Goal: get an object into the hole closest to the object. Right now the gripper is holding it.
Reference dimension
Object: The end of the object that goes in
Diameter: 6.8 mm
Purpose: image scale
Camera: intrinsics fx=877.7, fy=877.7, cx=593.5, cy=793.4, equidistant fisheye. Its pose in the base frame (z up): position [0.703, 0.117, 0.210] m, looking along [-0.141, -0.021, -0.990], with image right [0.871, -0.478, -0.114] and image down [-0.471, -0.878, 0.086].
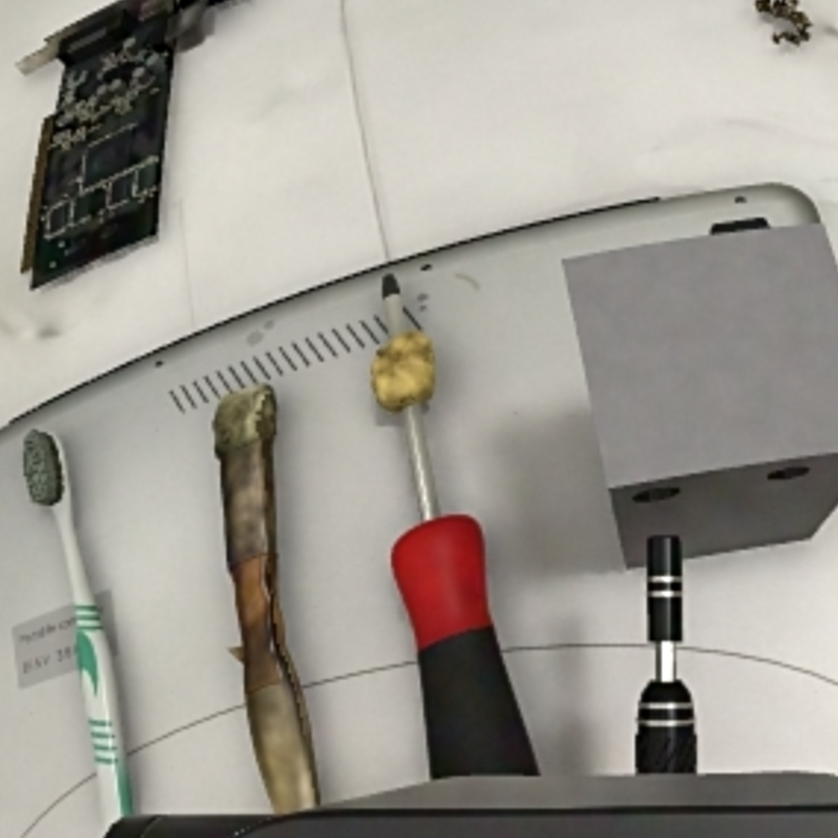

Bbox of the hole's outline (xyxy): [633, 487, 678, 501]

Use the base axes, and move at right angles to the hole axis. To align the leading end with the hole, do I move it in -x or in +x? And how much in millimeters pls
0.2 mm +x
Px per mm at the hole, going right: 5.5
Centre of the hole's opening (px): (656, 494)
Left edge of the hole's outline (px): (633, 499)

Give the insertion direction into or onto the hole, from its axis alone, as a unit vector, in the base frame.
[0.32, 0.95, 0.00]
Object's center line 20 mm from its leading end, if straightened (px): (684, 642)
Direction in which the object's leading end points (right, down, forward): [-0.02, -0.98, -0.19]
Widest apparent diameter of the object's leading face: 36 px
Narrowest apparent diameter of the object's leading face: 4 px
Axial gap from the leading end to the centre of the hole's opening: 7.7 mm

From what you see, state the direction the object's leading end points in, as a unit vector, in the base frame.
[0.47, 0.87, 0.10]
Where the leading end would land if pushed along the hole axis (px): (655, 497)

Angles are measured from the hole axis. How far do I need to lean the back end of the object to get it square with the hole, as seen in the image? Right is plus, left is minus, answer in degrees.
10°

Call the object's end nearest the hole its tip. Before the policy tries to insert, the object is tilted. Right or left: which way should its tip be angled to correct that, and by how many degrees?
Left, 10 degrees
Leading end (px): (663, 537)

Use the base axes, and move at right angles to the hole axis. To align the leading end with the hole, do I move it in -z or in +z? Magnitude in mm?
2.0 mm +z

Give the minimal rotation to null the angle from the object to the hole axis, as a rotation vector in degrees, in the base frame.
[-6, 2, 10]
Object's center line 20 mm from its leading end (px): (665, 645)
